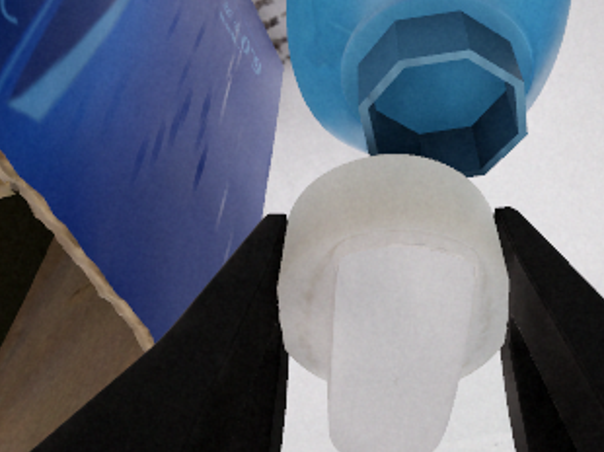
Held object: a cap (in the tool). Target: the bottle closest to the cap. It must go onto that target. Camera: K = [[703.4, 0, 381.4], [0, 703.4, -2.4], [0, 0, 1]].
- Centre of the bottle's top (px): (444, 121)
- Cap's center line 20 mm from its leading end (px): (395, 356)
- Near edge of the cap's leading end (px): (379, 153)
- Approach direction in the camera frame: [-0.03, -0.50, 0.86]
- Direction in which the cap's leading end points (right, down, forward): [-0.02, -0.44, 0.90]
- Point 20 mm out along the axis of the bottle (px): (462, 224)
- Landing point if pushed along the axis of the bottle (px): (388, 193)
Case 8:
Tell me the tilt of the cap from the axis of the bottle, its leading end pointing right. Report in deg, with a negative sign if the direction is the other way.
0.4
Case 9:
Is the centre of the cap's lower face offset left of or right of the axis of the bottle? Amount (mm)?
Left, 10.0 mm
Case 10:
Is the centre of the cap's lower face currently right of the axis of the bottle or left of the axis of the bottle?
Left
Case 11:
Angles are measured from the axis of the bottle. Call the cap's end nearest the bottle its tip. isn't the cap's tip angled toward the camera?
no
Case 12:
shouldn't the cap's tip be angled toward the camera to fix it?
yes
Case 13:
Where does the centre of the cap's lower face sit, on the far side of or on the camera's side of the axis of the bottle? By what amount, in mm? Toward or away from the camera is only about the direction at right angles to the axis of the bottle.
Far side, 13.8 mm
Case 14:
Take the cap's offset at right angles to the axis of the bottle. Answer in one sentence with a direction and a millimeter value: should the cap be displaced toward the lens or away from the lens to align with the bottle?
It should be displaced 13.8 mm toward the lens.
